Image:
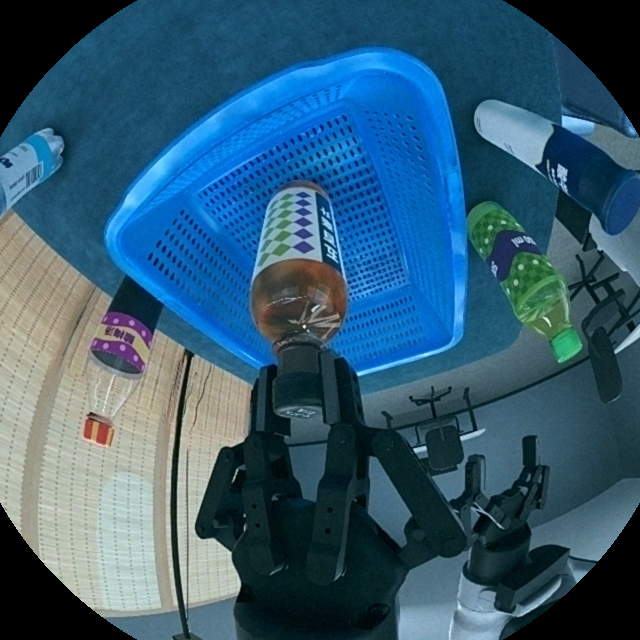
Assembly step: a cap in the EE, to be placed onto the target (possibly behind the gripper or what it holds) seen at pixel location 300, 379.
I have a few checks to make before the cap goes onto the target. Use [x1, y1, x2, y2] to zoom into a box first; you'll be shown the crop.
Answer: [250, 350, 360, 460]
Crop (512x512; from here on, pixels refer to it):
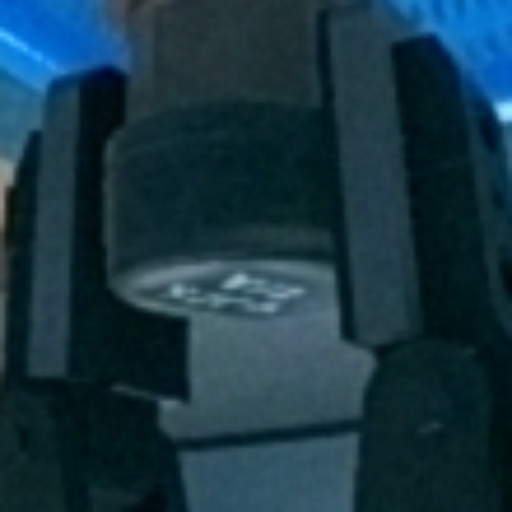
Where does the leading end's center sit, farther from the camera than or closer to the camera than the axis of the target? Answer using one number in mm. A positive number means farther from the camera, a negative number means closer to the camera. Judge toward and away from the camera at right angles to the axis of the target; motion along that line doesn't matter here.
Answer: -3.3
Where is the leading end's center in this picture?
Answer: (240, 152)
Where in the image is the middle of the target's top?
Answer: (233, 139)
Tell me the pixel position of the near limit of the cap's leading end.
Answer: (240, 98)
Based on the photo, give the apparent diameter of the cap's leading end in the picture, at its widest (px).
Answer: 269 px
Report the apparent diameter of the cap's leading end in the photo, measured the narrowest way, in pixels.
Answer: 97 px
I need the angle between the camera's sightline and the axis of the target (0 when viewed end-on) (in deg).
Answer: 67°
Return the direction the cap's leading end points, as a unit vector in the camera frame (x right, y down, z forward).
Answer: [-0.06, -0.82, 0.57]
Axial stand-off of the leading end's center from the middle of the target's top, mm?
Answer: 3.0 mm
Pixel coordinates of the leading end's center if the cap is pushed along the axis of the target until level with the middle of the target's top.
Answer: (240, 127)
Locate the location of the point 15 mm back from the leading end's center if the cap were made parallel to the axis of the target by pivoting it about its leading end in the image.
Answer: (244, 280)
